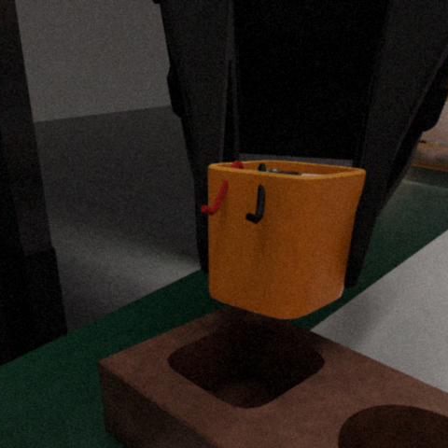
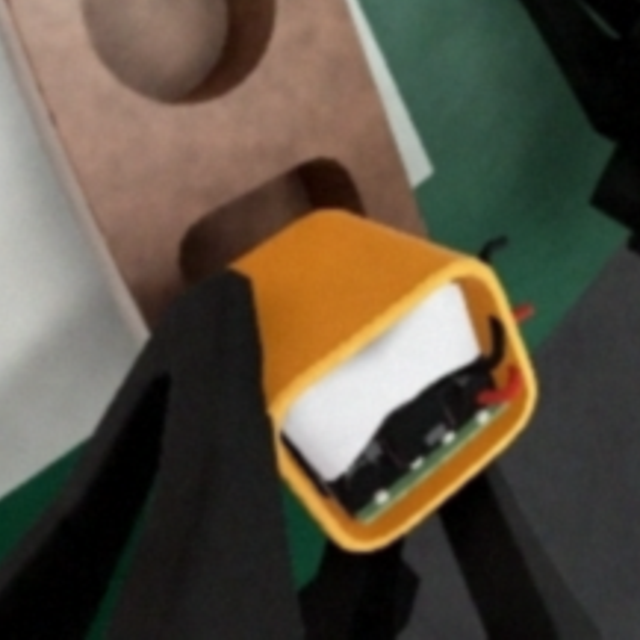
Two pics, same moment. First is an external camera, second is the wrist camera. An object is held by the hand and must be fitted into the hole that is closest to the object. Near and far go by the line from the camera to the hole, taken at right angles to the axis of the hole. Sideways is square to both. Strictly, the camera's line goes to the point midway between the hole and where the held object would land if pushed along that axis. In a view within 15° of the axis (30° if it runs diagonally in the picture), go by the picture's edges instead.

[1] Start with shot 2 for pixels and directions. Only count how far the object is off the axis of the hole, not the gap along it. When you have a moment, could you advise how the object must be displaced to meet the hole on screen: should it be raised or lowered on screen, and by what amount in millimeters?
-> Raised, 7.0 mm
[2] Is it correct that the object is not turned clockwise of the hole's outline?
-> Yes
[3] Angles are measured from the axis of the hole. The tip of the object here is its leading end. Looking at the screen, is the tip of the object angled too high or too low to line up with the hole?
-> Too high
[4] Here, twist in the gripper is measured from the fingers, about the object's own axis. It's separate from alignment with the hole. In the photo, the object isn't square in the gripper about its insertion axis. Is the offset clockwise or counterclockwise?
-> Clockwise
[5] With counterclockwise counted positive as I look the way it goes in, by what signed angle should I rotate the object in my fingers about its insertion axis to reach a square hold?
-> 29.2°
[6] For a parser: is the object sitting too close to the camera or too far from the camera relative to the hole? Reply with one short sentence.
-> It is too close to the camera.
